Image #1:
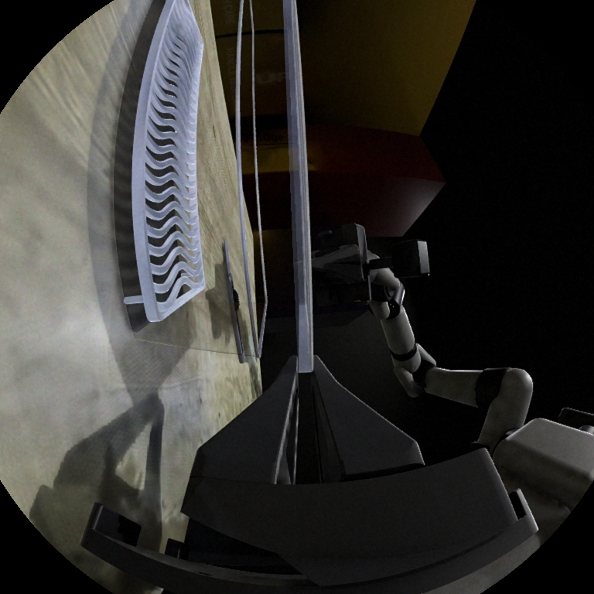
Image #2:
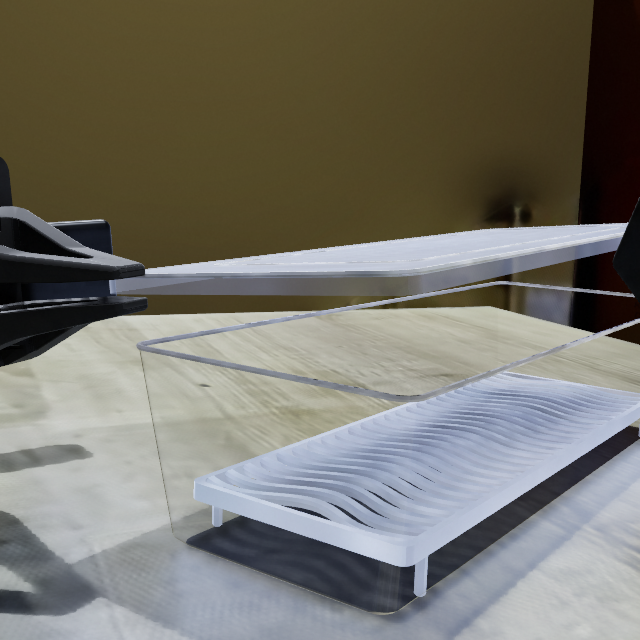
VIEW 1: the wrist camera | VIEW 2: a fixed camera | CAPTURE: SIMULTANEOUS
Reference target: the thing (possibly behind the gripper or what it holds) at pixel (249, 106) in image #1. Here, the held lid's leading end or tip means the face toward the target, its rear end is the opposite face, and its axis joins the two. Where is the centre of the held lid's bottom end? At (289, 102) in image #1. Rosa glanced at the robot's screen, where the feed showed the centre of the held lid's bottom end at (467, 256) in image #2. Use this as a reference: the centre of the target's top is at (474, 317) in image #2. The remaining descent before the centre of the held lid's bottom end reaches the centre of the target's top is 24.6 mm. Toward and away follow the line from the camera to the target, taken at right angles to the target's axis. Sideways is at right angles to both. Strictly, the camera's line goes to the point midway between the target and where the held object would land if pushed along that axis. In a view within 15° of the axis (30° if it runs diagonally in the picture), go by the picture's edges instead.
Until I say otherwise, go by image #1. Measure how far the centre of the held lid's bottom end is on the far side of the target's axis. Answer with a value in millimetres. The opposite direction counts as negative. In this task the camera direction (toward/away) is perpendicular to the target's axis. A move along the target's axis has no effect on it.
-4
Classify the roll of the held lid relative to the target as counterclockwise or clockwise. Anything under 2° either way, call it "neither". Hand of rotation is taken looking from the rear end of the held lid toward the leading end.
neither
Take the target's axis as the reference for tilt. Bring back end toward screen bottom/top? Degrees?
Toward screen bottom, 2°
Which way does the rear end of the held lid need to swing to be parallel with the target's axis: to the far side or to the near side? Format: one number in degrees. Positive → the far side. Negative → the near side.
+5
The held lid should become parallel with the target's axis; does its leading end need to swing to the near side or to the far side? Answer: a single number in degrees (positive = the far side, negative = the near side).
-5
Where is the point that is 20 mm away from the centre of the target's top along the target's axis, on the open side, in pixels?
(281, 104)
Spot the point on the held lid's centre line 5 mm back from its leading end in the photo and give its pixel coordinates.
(297, 101)
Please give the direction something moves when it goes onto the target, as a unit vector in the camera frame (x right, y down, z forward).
[-0.99, 0.09, -0.07]
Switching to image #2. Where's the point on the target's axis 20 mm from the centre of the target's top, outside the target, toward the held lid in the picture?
(477, 268)
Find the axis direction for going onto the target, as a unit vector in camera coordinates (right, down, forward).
[-0.03, 0.99, 0.16]
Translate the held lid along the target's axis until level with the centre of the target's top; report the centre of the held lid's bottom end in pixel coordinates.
(463, 316)
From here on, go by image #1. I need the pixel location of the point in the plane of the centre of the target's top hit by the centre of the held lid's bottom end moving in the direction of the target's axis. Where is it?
(248, 104)
